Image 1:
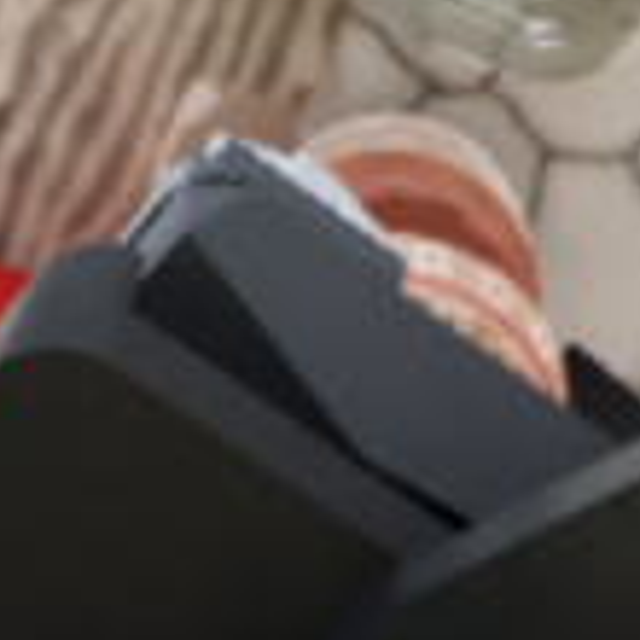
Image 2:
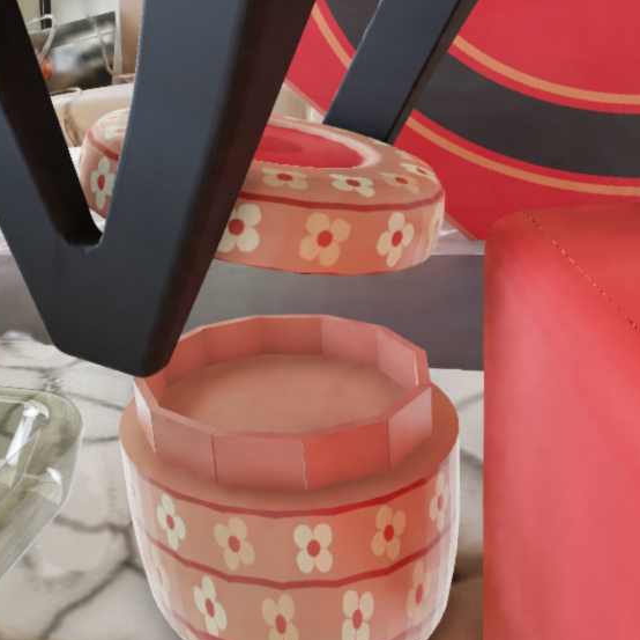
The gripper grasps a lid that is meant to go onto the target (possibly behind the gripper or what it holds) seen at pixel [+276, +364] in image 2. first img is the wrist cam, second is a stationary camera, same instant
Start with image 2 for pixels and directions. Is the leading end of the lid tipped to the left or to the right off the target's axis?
left
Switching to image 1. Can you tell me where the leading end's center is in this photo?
(387, 381)
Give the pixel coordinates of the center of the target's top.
(386, 318)
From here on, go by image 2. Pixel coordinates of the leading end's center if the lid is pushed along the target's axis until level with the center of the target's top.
(263, 364)
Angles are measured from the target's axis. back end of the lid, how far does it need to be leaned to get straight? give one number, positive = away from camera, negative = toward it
+4°
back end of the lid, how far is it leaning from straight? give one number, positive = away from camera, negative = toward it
-4°
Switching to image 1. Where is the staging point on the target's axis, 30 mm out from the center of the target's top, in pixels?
(381, 421)
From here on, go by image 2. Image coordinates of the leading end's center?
(250, 204)
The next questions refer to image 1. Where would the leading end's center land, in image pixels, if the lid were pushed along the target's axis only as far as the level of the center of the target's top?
(390, 308)
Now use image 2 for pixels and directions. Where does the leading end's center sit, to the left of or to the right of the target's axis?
left
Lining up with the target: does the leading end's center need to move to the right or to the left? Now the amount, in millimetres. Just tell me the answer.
1.7 mm right
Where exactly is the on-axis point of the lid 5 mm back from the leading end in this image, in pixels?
(257, 166)
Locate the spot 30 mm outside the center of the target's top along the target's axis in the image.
(258, 146)
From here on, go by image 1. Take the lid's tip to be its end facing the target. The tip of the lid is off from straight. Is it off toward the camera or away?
toward
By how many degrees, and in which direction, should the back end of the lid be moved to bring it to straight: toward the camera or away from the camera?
15°, toward the camera
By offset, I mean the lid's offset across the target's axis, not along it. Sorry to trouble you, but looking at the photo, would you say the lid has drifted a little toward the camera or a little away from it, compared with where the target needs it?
toward
